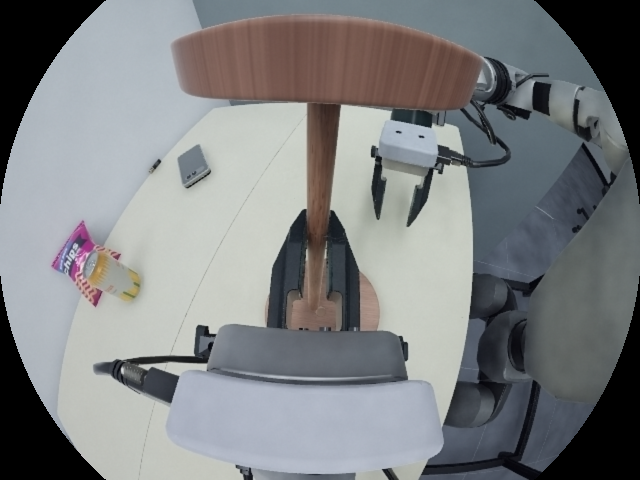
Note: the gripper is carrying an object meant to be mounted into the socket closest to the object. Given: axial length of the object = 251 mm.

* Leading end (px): (313, 305)
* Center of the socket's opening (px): (320, 311)
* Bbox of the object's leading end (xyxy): [308, 301, 318, 310]
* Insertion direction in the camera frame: [0.11, 0.49, 0.87]
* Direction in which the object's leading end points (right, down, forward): [-0.04, 0.56, 0.83]
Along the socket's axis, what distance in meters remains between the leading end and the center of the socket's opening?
Hard to tell when looking along the axis: probably 0.004 to 0.033 m. A side view would settle it.
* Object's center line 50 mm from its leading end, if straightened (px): (306, 295)
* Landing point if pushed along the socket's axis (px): (315, 308)
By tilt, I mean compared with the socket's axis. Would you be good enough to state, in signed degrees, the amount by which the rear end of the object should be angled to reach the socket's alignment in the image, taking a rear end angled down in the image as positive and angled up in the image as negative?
+4.7°
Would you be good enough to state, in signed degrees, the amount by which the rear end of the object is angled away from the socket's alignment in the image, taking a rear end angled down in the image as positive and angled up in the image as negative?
-4.7°
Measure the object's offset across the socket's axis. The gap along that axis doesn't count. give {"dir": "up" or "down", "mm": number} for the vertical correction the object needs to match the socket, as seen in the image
{"dir": "down", "mm": 3}
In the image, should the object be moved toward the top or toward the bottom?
Bottom
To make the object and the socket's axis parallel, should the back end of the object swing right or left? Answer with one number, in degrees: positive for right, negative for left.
-8.6
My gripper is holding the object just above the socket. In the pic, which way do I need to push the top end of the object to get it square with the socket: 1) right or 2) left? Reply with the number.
2
